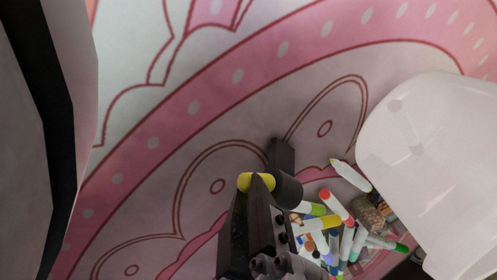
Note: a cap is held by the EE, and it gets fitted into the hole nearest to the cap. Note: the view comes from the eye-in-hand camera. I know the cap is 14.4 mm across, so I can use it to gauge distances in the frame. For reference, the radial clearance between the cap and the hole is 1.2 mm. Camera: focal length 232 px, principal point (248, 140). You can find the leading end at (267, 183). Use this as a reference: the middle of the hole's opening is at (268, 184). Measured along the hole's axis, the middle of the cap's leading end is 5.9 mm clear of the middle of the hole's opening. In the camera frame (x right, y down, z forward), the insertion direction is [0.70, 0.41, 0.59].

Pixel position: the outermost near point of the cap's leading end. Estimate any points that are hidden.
(275, 185)
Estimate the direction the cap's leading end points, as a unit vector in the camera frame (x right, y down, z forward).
[0.63, 0.15, 0.76]
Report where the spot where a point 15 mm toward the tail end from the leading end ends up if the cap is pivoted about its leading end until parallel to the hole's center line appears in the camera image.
(254, 176)
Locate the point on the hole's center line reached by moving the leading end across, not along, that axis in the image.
(263, 182)
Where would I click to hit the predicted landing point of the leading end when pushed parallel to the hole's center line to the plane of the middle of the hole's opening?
(272, 185)
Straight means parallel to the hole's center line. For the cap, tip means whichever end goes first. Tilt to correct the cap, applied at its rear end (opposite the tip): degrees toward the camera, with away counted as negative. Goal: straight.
-12.7°
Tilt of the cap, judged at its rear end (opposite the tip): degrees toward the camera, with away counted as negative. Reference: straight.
12.7°
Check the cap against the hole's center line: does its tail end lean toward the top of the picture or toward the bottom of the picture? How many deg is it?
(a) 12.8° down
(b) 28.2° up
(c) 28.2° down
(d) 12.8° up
a
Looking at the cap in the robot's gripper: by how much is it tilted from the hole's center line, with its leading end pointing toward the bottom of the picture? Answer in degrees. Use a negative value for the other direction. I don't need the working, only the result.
-12.8
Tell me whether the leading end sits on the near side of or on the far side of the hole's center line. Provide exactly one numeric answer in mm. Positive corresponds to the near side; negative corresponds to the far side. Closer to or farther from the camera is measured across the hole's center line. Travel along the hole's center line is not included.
+4.4
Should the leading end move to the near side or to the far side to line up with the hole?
far side
